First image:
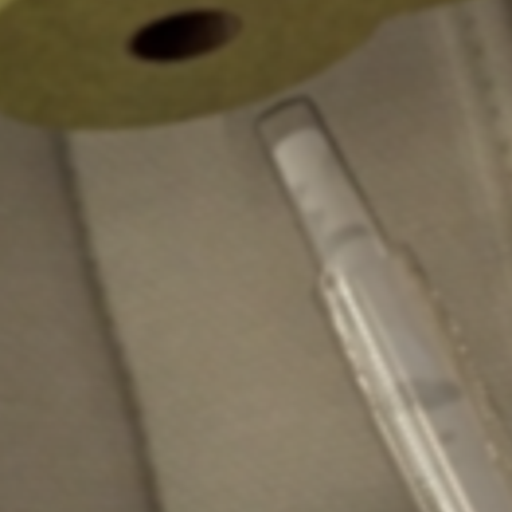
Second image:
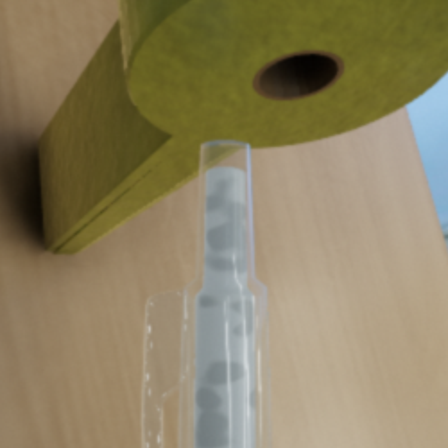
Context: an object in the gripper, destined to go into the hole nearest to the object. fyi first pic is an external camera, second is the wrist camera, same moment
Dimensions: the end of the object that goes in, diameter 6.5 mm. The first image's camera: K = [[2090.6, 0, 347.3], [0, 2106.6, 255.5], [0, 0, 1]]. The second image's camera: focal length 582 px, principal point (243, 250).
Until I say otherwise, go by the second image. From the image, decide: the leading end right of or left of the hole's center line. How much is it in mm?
left, 9.2 mm
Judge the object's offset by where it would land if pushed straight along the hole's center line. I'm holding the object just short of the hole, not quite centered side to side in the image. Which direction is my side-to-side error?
Leftward.
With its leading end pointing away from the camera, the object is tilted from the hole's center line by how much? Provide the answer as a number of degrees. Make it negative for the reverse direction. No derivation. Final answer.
-8
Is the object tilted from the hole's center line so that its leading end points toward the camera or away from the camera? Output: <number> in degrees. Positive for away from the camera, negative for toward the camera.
-8
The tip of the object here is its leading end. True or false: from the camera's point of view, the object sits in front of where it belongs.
False
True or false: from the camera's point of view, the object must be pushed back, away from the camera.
False
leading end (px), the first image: (280, 110)
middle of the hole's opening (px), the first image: (182, 36)
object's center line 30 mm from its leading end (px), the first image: (433, 417)
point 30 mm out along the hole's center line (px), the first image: (262, 371)
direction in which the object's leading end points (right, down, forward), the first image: [-0.43, -0.86, 0.26]
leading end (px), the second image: (225, 144)
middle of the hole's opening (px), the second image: (298, 77)
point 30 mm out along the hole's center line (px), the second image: (347, 345)
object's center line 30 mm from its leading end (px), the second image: (225, 417)
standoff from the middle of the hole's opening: 6.0 mm
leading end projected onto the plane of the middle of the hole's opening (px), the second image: (218, 95)
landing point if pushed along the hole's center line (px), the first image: (265, 48)
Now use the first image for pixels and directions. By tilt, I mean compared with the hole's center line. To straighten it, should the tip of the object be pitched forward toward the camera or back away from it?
The tip should be pitched back away from the camera.
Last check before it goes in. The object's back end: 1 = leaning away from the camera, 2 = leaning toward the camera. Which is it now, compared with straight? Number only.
1
